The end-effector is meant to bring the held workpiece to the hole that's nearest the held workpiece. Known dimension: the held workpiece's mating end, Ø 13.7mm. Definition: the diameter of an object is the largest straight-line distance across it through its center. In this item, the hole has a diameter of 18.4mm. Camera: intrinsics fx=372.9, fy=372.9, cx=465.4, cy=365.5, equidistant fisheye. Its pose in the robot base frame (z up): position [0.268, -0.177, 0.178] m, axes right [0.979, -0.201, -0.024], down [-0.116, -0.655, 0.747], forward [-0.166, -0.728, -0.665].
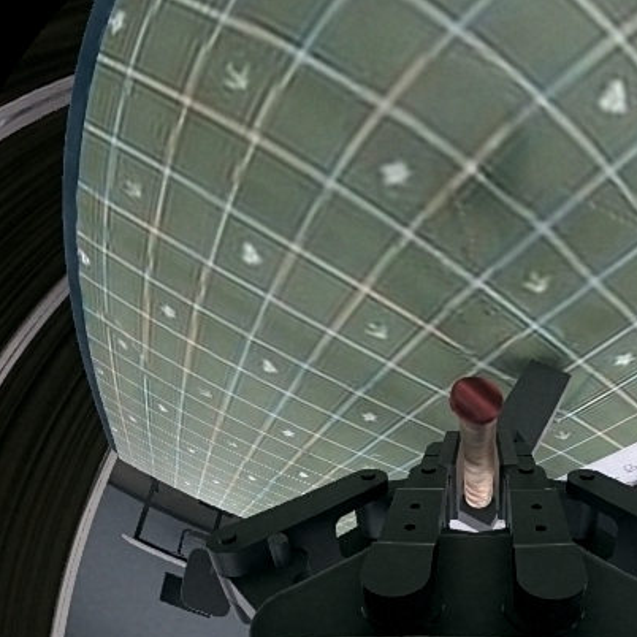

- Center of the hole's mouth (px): (478, 493)
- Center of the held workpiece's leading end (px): (478, 496)
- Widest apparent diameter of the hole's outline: 34 px
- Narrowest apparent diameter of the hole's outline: 31 px
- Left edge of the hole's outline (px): (461, 492)
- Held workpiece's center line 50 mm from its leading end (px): (478, 445)
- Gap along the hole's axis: 8.4 mm
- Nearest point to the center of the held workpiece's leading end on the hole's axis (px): (478, 487)
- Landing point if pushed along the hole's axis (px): (478, 502)
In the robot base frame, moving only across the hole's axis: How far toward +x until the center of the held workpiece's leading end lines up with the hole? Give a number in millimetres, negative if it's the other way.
0.0
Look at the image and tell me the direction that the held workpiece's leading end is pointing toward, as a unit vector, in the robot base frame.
[-0.17, -0.98, 0.05]
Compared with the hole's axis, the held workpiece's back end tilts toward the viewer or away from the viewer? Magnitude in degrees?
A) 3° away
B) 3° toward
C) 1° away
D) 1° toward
A
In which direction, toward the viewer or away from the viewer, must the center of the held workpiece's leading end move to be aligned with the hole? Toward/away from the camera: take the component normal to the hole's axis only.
Away
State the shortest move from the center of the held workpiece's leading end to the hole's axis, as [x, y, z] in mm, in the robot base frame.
[0.0, 0.0, -5.4]
